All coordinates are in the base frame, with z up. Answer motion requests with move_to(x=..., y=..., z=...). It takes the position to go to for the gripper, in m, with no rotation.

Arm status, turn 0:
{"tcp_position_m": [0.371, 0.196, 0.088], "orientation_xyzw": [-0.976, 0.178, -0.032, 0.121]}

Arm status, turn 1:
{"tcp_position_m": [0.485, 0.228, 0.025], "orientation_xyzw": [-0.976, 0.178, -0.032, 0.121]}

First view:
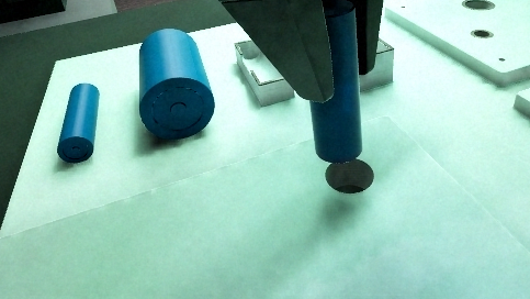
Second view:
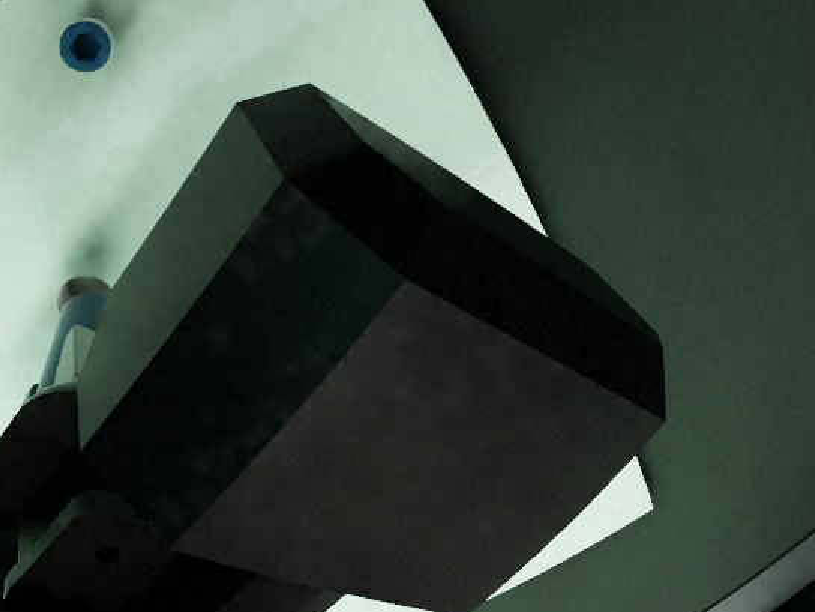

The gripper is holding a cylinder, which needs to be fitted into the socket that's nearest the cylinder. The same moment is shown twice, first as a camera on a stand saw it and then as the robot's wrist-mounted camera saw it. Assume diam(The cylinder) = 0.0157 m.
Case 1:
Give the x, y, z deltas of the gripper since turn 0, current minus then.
[0.114, 0.032, -0.063]
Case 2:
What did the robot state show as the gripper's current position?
[0.485, 0.228, 0.025]
